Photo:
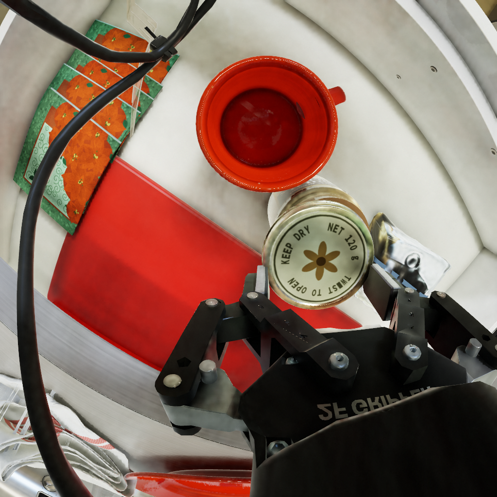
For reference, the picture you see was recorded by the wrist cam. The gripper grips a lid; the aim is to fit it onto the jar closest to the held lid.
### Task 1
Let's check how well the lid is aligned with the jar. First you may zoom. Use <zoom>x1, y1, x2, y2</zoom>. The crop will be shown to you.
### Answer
<zoom>150, 150, 380, 380</zoom>
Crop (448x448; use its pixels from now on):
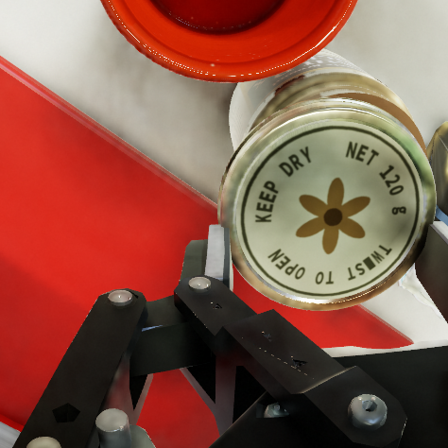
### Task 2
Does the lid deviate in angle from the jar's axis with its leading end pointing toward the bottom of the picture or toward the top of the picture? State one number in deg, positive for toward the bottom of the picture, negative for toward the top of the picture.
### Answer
5
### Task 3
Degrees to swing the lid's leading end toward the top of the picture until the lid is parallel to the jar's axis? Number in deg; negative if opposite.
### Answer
5
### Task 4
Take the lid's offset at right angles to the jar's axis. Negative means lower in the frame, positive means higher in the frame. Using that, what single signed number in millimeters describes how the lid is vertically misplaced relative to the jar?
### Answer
-1.8 mm
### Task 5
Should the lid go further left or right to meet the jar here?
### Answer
right
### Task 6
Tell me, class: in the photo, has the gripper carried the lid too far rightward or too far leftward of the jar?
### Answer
It has carried it too far leftward.
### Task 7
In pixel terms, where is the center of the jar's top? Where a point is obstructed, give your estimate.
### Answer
(345, 181)
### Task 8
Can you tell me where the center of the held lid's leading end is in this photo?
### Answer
(328, 207)
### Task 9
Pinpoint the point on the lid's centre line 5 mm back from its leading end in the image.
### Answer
(331, 213)
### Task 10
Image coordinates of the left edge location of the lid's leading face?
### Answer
(217, 205)
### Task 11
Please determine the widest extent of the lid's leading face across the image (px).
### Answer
218 px
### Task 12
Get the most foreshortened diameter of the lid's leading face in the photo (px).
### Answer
199 px
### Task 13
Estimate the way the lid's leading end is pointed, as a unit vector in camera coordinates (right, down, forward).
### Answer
[0.06, -0.35, 0.94]
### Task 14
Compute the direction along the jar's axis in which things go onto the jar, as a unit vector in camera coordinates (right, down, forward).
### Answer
[0.00, -0.43, 0.90]
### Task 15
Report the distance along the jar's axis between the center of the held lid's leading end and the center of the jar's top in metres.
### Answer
0.0166 m
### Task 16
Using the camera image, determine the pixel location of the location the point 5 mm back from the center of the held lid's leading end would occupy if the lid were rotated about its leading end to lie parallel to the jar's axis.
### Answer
(331, 214)
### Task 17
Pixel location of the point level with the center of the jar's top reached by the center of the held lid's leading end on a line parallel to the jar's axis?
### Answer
(317, 186)
